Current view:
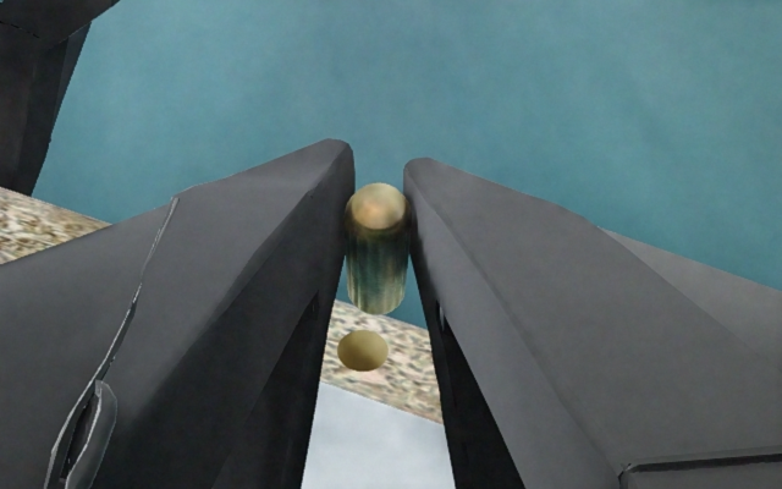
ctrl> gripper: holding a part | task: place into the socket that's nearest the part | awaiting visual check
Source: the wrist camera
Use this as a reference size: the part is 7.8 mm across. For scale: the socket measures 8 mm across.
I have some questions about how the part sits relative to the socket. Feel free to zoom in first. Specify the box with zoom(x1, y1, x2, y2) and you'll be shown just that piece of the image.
zoom(180, 59, 610, 489)
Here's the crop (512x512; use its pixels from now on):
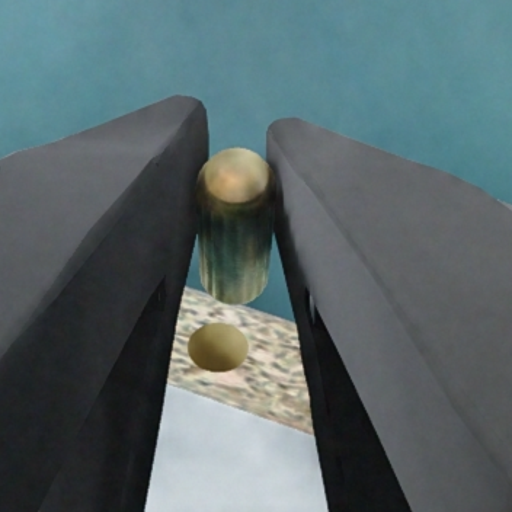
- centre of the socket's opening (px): (218, 347)
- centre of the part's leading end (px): (234, 281)
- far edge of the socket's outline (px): (218, 322)
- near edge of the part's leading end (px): (233, 310)
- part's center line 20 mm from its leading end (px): (235, 197)
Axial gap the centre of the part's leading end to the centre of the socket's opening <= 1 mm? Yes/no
no
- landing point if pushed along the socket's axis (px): (231, 378)
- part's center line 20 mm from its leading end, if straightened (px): (237, 154)
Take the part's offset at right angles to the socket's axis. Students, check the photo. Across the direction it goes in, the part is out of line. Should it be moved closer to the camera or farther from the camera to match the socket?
Farther
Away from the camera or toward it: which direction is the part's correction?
Away from the camera.
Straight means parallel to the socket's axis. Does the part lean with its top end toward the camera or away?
toward
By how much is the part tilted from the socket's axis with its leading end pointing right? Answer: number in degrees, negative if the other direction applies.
0.3
